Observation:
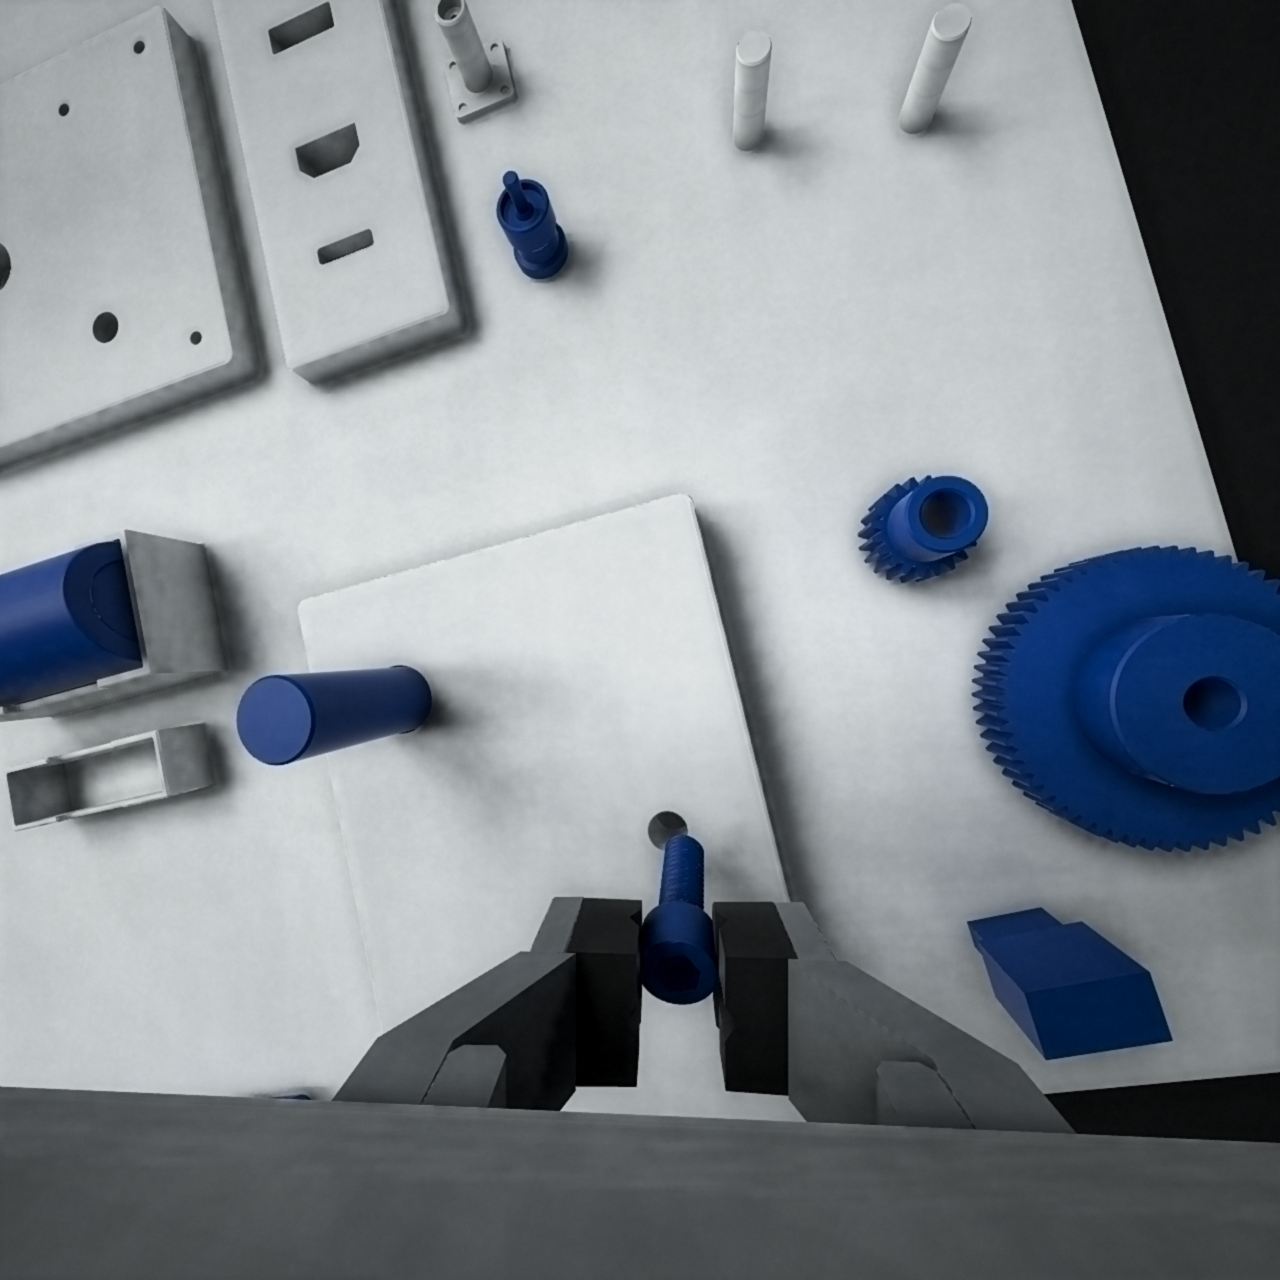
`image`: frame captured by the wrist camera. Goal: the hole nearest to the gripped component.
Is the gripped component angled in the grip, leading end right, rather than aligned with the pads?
Yes

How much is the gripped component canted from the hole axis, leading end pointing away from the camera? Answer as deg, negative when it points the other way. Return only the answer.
-15.5

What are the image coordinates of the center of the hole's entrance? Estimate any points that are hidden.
(668, 831)

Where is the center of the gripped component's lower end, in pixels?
(684, 850)

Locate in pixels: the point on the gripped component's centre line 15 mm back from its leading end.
(681, 906)

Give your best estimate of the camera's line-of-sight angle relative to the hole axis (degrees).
21.1

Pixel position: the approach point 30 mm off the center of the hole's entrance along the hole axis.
(651, 898)

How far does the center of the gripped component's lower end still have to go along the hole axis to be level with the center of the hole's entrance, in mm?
9.2 mm

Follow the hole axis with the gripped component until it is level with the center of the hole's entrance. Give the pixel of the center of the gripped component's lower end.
(686, 833)
